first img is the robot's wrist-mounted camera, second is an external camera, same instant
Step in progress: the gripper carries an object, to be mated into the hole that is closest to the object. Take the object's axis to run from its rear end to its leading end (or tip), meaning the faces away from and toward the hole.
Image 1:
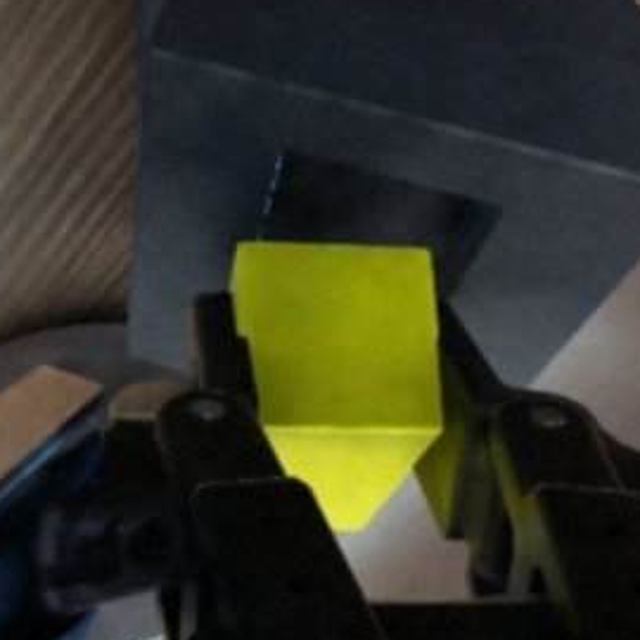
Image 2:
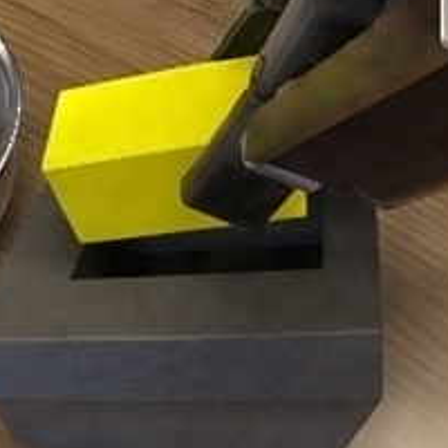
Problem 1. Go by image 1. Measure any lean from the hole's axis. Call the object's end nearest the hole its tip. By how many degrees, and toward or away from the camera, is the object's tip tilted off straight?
4 degrees, toward the camera.

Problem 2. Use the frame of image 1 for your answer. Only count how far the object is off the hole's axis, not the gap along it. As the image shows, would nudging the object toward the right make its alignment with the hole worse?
No

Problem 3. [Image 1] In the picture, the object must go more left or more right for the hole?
More right

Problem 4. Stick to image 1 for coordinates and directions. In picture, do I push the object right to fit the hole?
Yes

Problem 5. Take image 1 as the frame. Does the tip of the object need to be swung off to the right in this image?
Yes.
